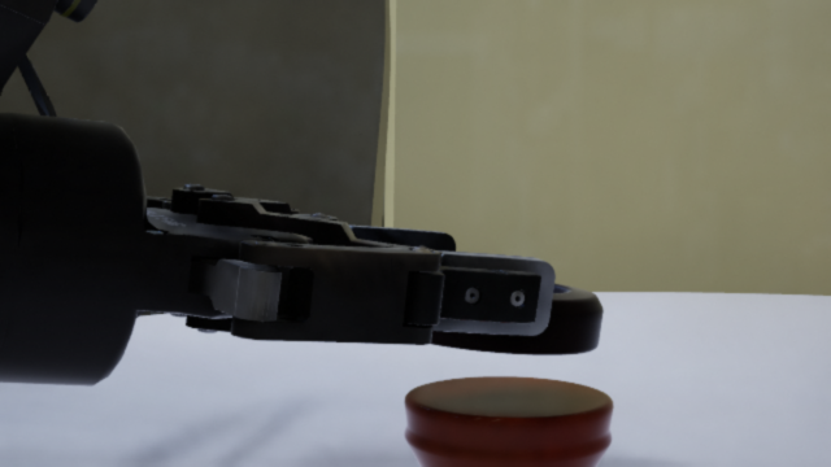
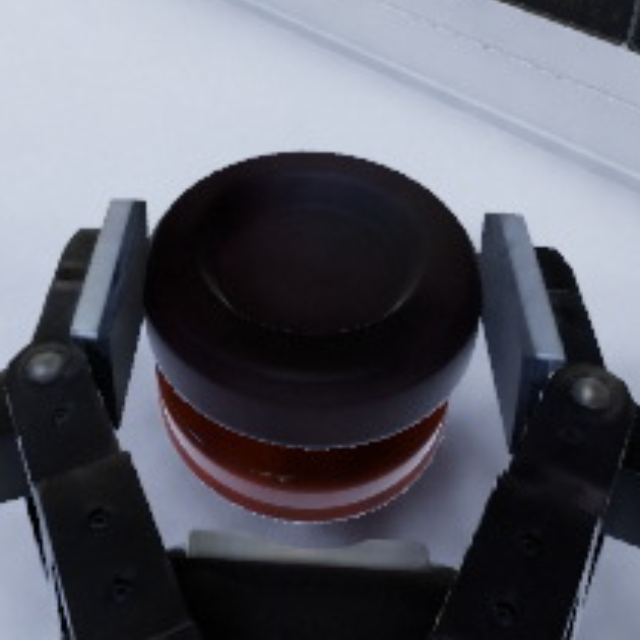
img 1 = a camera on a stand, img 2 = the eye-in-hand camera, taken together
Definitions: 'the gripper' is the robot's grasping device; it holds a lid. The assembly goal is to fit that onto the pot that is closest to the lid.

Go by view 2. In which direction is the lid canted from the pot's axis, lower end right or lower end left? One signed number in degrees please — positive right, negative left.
1

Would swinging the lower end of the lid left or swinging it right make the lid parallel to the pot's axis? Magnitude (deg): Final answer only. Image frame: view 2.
left, 1 degree

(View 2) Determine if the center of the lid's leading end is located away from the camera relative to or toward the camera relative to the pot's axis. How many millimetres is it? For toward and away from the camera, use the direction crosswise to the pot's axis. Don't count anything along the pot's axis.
toward, 6.9 mm

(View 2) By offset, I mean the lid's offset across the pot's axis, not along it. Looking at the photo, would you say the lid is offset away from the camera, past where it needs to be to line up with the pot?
No

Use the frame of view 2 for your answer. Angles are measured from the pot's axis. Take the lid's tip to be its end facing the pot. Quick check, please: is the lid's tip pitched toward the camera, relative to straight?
Yes

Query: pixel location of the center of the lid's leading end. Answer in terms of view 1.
(491, 338)

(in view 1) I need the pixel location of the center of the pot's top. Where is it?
(509, 395)

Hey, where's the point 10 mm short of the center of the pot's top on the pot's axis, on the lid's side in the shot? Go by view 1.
(509, 364)

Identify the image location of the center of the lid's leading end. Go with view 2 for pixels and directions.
(308, 308)

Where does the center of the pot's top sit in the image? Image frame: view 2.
(303, 340)

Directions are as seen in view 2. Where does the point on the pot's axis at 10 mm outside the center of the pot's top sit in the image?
(303, 309)

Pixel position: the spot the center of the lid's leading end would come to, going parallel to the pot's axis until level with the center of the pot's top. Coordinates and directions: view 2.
(307, 367)

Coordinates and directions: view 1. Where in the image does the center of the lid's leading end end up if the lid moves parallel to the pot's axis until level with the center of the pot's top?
(490, 397)
